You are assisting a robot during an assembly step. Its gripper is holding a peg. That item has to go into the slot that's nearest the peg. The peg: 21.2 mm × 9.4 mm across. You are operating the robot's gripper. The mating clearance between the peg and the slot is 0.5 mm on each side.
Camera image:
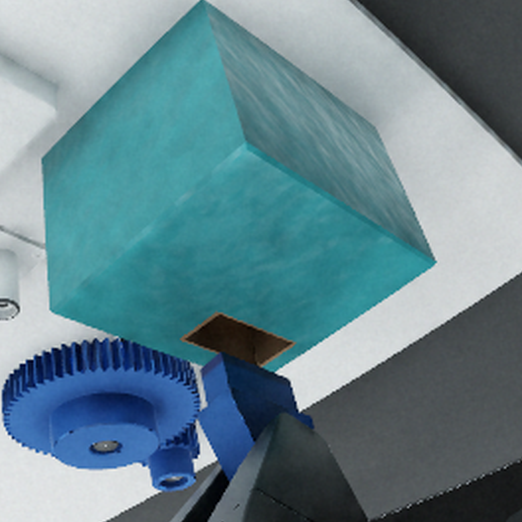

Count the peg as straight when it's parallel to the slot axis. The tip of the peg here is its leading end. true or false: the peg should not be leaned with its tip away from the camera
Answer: true

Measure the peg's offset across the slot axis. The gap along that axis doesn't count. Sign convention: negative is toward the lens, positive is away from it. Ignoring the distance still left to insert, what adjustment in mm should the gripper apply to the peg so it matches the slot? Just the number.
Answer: 3

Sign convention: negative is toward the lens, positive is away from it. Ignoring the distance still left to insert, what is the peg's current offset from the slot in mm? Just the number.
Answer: -3
